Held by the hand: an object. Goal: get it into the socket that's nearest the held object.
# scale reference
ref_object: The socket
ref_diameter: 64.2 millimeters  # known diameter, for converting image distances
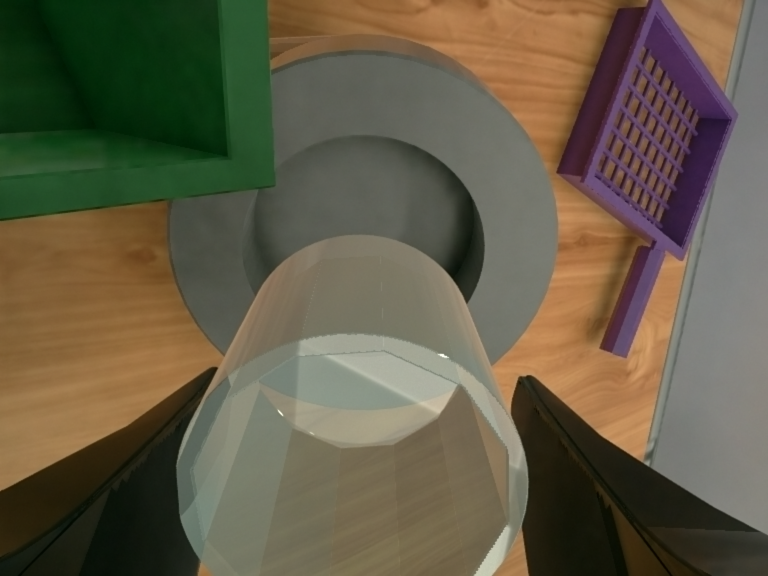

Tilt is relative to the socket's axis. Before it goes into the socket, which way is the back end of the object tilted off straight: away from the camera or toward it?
The back end is tilted 9° toward the camera.

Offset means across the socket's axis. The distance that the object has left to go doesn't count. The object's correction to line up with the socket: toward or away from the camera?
Toward
